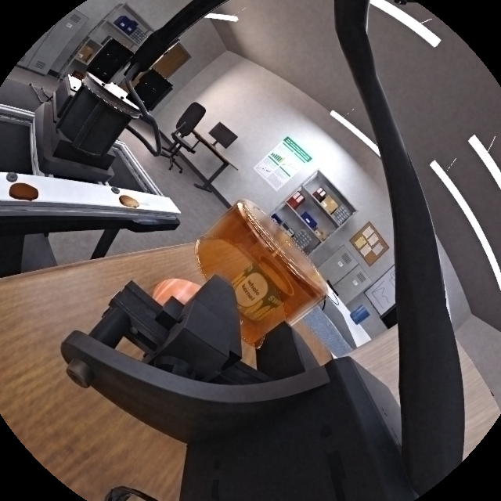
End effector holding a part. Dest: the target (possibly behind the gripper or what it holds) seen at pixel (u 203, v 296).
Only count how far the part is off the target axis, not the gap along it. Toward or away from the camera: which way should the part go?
Away from the camera
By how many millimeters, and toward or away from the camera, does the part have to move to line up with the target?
3 mm away from the camera.
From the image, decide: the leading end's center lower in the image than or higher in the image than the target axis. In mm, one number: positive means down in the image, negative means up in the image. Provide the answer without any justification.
12
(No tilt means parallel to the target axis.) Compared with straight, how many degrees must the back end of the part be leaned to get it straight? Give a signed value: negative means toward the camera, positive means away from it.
+2°
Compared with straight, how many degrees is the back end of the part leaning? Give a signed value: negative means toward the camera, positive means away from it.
-2°
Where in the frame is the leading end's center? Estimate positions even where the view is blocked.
[245, 281]
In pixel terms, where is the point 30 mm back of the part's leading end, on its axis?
[278, 252]
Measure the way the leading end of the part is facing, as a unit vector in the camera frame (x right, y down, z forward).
[-0.70, 0.66, 0.28]
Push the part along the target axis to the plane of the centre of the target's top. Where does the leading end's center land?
[212, 310]
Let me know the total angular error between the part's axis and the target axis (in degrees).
2 deg
